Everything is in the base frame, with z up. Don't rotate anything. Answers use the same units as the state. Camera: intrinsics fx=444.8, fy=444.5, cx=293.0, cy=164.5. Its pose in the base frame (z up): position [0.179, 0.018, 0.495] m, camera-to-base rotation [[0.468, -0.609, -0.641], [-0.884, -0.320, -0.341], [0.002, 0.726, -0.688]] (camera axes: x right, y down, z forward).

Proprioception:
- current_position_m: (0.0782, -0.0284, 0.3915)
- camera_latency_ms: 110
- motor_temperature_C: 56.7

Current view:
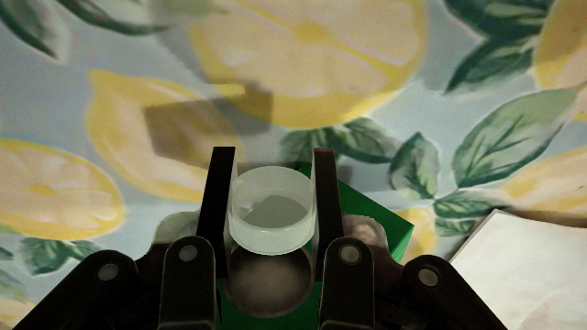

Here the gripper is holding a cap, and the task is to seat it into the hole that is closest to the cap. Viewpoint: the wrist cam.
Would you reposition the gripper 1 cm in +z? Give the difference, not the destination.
(0.0000, 0.0000, 0.0100)
